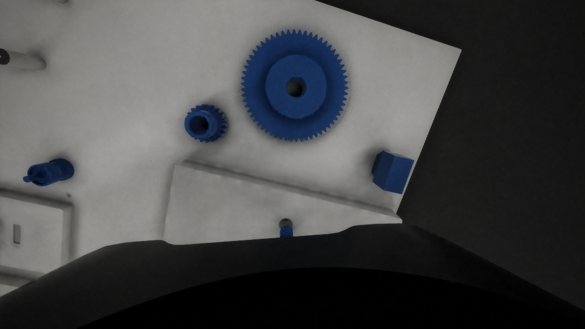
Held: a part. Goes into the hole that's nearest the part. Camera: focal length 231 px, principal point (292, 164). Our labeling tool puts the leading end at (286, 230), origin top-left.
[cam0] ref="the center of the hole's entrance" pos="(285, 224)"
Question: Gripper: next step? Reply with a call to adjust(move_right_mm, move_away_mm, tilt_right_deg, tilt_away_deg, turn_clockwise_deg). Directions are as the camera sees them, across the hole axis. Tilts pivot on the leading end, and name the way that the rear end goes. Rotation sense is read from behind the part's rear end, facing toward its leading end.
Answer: adjust(-0.1, -2.6, 0, -1, 0)
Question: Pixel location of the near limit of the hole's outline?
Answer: (285, 218)
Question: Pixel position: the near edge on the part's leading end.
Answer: (286, 225)
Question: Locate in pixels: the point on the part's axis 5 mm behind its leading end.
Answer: (286, 235)
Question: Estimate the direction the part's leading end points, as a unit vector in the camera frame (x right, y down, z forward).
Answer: [-0.04, -0.25, 0.97]
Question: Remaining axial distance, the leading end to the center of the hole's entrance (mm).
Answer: 3.1 mm
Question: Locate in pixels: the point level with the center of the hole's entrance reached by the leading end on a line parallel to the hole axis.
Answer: (286, 228)
